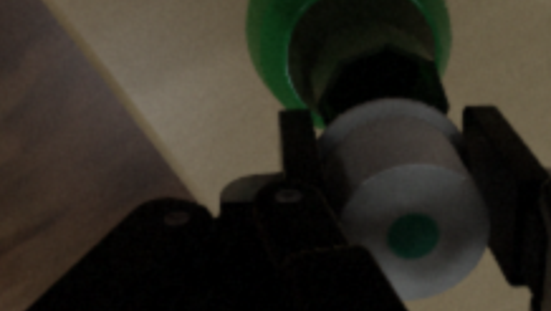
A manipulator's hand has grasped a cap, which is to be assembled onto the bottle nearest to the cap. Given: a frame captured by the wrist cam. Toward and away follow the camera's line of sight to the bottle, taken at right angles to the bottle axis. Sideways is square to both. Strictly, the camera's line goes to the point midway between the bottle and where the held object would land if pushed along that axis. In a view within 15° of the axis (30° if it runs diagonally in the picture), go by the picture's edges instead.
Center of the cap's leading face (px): [387, 172]
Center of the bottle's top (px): [383, 106]
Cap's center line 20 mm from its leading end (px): [409, 225]
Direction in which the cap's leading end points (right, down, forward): [-0.05, -0.32, 0.95]
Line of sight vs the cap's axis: 32°
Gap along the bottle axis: 5.6 mm
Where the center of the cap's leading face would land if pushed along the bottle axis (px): [382, 161]
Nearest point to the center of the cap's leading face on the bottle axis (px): [388, 116]
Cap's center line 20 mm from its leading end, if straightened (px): [406, 221]
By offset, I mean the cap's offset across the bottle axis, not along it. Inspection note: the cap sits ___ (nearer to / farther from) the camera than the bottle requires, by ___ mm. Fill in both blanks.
Farther from, 12.3 mm
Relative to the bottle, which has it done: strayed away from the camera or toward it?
away
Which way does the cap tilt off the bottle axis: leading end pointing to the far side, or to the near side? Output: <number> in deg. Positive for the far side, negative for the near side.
-4
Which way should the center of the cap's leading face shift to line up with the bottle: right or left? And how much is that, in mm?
Right, 4.9 mm
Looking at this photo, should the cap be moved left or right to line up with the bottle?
It should be moved right.
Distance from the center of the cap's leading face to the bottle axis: 13.2 mm
